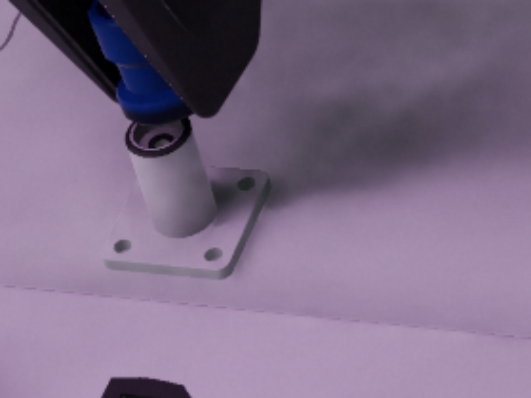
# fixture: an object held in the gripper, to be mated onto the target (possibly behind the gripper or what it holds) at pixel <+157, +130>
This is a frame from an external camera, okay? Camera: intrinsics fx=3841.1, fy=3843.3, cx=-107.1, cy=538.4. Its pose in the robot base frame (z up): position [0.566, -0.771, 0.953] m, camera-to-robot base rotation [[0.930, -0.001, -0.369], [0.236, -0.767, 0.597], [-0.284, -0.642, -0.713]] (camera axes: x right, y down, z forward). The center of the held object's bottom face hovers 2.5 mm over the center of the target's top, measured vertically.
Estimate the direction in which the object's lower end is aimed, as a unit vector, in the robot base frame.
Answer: [0.15, -0.18, -0.97]
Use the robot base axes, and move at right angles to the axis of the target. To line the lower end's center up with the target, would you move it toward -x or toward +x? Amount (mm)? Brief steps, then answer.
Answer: Move to the right ≈ -3.5 mm, along [0.92, 0.40, 0.00]
Move further from the camera ≈ -2.2 mm, along [-0.40, 0.92, 0.00]
x: -3.5 × 0.92 + -2.2 × -0.4 = -2.3 mm
=> 2.3 mm -x
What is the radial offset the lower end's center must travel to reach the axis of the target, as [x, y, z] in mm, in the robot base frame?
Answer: [-2.4, -3.4, 0.0]
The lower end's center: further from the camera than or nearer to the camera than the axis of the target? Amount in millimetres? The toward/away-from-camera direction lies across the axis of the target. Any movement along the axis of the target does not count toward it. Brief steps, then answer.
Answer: Lower end at (176, 95), target at (157, 130)
Gap along the axis ≈ 2.5 mm
Pushed straight on, it lands at (180, 110)
Its miss has a component of 11.6 px further from the camera
Scale that way ≈ 5.36 px/mm
Offset = 11.6 / 5.36 = 2.2 mm
=> 2.2 mm further
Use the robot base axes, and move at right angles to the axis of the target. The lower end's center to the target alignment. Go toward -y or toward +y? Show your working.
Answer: Move to the right ≈ -3.5 mm, along [0.92, 0.40, 0.00]
Move further from the camera ≈ -2.2 mm, along [-0.40, 0.92, 0.00]
y: -3.5 × 0.4 + -2.2 × 0.92 = -3.4 mm
=> -y
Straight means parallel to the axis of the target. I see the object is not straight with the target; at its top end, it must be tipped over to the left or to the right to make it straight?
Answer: It must be tipped to the right.
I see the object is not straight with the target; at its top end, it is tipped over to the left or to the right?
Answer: It is tipped to the left.
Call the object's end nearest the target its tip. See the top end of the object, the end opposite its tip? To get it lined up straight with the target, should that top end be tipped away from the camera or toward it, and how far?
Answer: Toward the camera, 13 degrees.
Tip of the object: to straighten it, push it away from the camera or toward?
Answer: Away
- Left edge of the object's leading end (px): (124, 115)
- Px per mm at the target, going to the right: 8.2
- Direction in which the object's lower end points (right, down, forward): [0.37, 0.76, 0.53]
